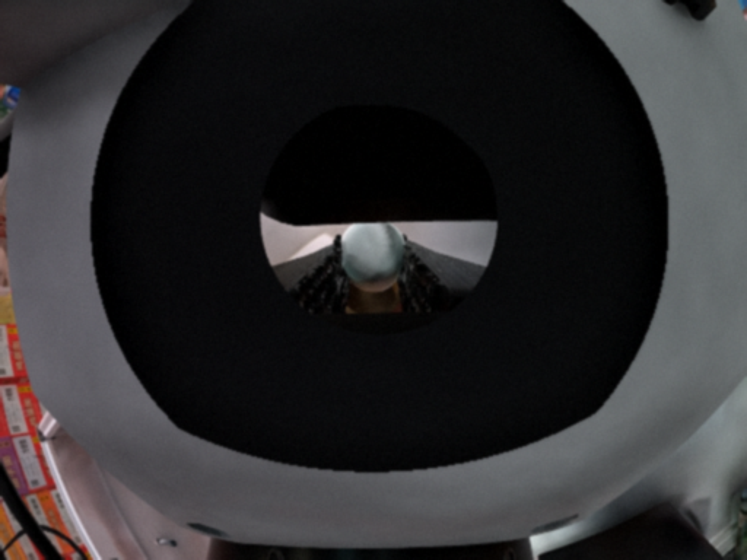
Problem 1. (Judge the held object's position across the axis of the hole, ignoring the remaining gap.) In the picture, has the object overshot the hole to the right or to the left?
It has overshot to the right.
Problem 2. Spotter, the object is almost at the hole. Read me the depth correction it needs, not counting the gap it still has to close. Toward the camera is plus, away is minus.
+6.2 mm
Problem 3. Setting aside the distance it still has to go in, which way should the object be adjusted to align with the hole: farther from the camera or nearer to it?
Nearer
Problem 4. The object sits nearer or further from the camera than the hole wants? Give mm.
Further, 6.2 mm.
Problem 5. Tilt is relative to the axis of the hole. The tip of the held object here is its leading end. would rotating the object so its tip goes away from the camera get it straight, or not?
no
